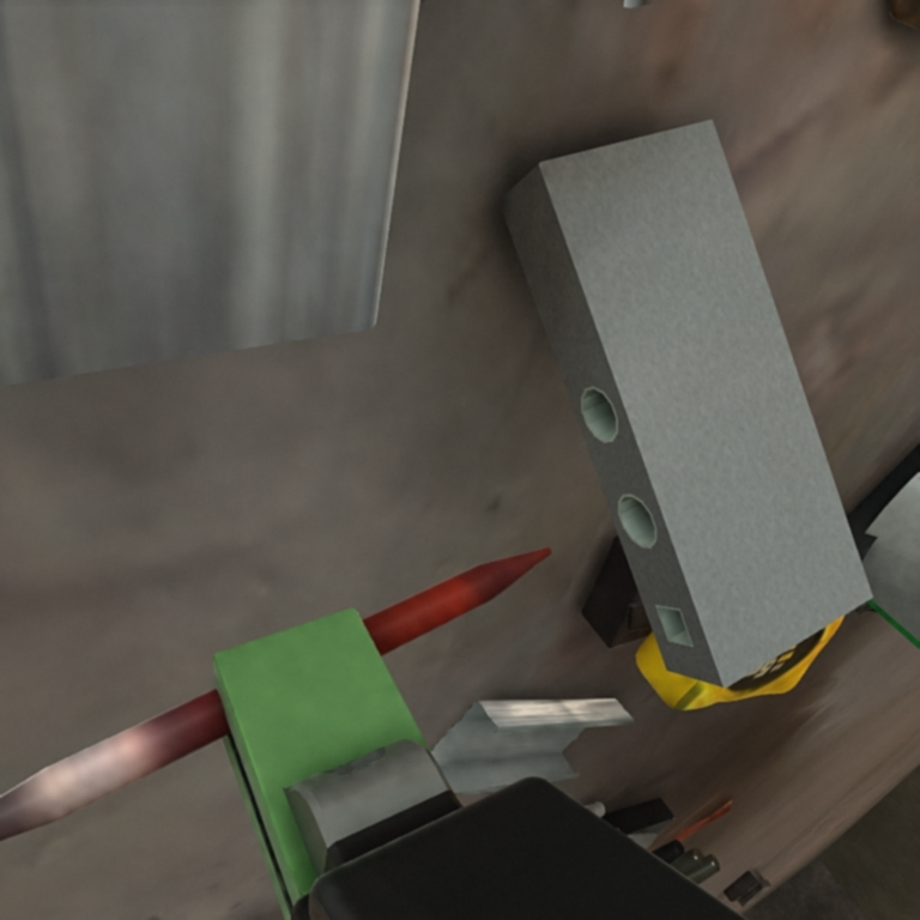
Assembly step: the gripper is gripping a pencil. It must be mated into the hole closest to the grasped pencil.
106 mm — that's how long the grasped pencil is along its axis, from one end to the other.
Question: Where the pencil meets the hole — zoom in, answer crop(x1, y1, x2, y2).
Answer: crop(410, 380, 730, 700)
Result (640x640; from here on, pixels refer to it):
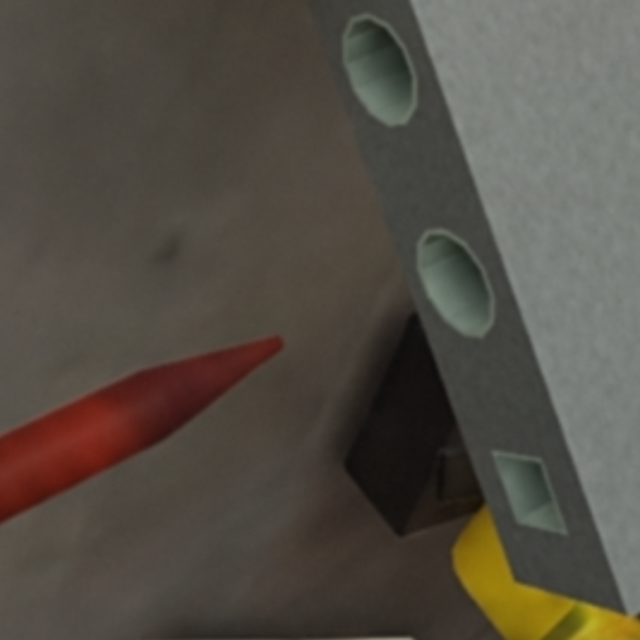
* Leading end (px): [282, 340]
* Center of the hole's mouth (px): [454, 283]
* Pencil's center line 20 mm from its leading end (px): [129, 414]
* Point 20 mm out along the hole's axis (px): [298, 358]
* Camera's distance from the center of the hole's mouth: 16.7 cm
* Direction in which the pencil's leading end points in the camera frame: [0.78, -0.29, 0.55]
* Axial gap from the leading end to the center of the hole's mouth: 19.6 mm
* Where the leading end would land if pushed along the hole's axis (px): [433, 268]
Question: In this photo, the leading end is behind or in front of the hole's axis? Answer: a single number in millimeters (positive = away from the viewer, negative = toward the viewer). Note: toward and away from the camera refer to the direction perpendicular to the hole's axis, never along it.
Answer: 2.4
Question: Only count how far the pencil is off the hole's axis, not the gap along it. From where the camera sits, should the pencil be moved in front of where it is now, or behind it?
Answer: in front
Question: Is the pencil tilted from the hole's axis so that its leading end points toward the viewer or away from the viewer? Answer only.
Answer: Away
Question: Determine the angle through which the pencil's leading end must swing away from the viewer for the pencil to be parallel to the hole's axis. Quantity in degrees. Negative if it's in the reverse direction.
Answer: -12
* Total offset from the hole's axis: 3.3 mm
